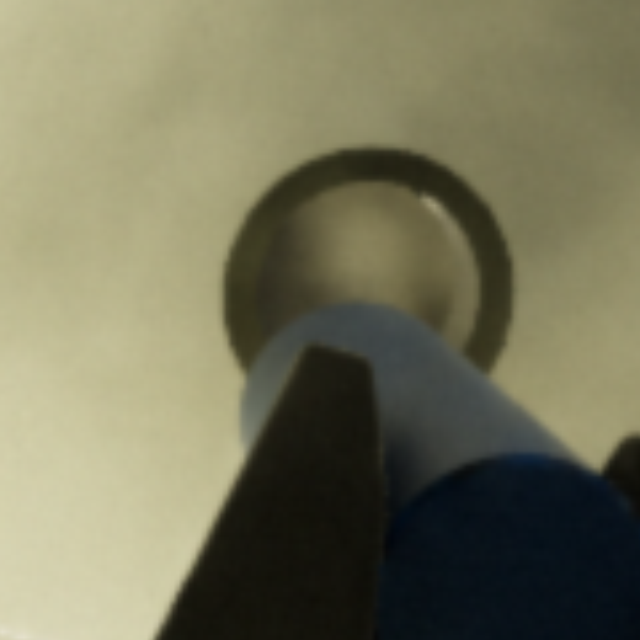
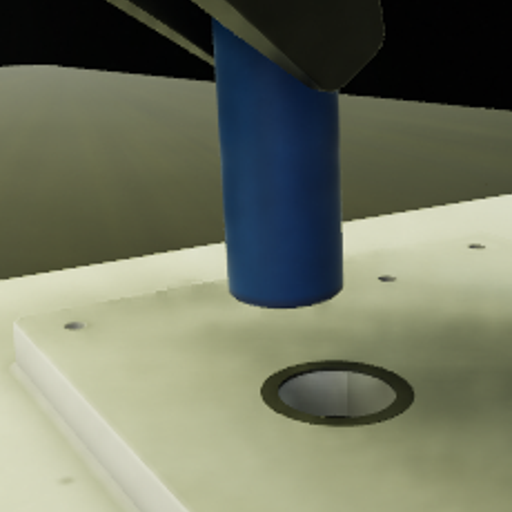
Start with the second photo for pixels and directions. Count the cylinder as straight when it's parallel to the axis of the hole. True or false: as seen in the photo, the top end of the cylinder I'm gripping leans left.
True
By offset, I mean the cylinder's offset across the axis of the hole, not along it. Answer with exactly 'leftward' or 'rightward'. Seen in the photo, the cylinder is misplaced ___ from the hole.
leftward
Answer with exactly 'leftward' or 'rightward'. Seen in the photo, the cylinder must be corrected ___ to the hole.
rightward
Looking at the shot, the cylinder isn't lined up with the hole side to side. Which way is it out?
Left
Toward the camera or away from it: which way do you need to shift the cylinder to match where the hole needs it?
Away
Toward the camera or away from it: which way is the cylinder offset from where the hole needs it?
Toward
